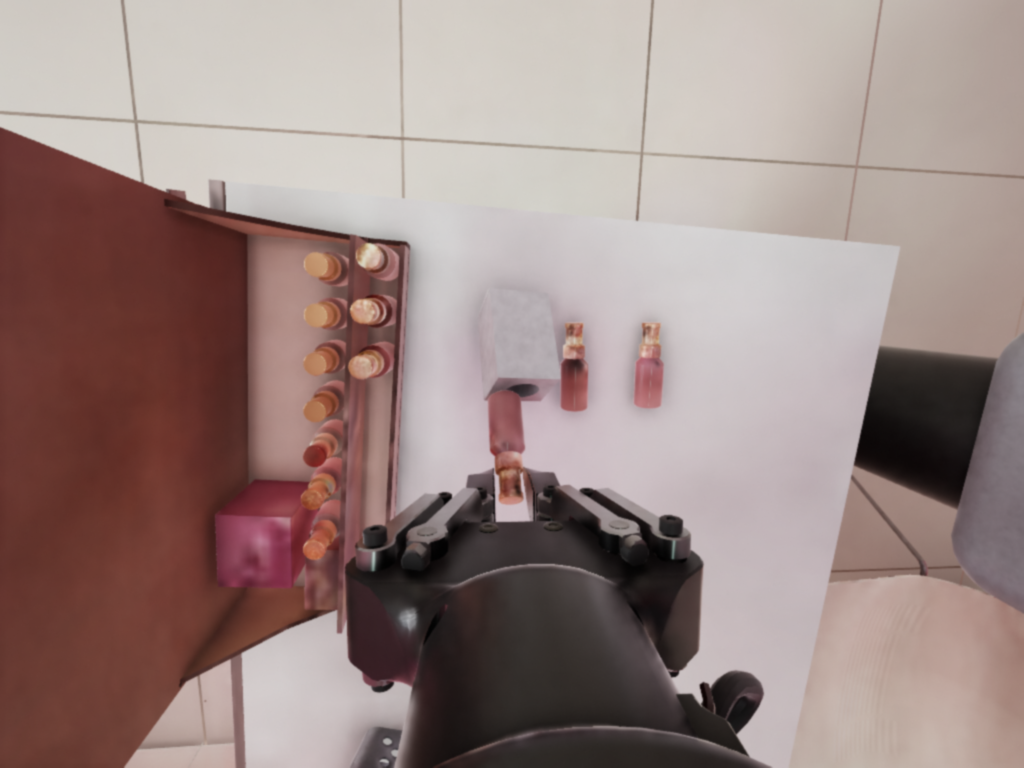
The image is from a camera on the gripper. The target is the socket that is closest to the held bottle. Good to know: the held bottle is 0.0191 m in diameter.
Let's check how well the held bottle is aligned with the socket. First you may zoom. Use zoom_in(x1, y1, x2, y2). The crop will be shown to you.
zoom_in(420, 350, 590, 520)
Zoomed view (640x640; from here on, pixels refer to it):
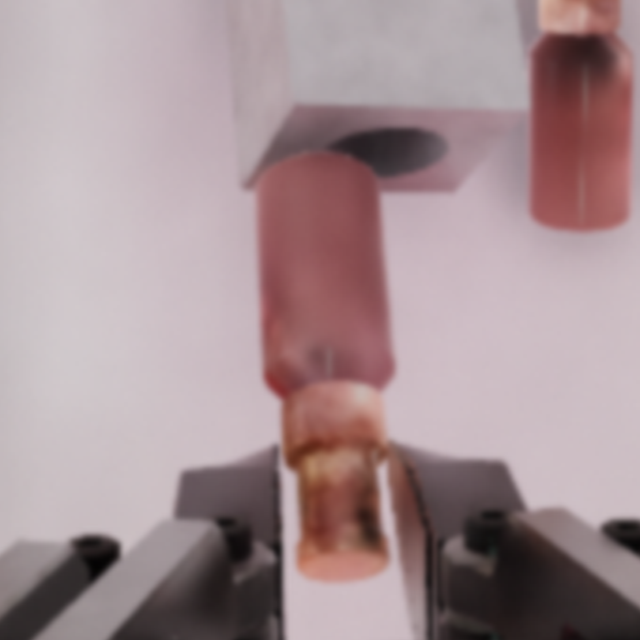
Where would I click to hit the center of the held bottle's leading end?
(316, 180)
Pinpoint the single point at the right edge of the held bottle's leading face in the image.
(378, 174)
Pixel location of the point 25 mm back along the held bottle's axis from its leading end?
(327, 330)
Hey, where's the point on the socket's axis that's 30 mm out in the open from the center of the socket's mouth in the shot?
(405, 343)
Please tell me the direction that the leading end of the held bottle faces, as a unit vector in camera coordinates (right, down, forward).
[-0.07, -0.84, 0.54]
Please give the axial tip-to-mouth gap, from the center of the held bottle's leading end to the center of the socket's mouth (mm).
4.3
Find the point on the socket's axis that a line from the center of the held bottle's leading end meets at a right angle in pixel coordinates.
(386, 180)
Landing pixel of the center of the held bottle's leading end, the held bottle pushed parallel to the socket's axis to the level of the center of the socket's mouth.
(313, 153)
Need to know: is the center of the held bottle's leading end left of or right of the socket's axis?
Left
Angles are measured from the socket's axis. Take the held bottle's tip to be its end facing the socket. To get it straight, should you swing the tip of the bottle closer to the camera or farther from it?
closer
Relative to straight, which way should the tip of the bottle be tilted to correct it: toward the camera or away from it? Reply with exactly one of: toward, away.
toward
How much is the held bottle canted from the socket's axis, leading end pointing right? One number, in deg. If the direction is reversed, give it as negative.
1
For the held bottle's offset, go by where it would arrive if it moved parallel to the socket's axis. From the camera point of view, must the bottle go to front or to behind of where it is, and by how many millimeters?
To behind, 2.9 mm
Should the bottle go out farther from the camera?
Yes
